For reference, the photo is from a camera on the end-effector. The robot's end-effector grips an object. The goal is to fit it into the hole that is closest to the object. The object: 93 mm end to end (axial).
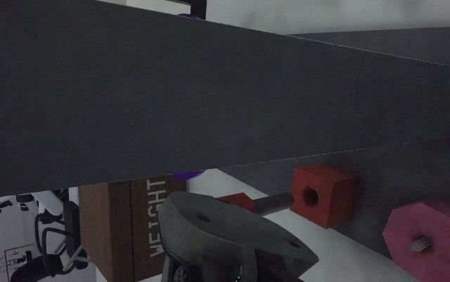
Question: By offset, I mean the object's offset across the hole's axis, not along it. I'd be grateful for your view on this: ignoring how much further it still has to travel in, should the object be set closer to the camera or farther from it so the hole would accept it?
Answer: closer
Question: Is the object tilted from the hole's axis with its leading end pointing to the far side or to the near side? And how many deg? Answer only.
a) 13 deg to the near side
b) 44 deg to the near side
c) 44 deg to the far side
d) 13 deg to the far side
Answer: d
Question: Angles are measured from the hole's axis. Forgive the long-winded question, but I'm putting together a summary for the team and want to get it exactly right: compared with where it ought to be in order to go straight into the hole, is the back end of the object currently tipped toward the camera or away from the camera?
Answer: Toward
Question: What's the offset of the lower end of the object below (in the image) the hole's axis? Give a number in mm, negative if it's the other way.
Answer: -2
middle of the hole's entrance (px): (309, 197)
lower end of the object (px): (289, 199)
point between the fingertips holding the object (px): (202, 210)
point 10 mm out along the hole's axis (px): (299, 199)
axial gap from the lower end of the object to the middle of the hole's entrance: 16 mm
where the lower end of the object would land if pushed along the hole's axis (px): (306, 195)
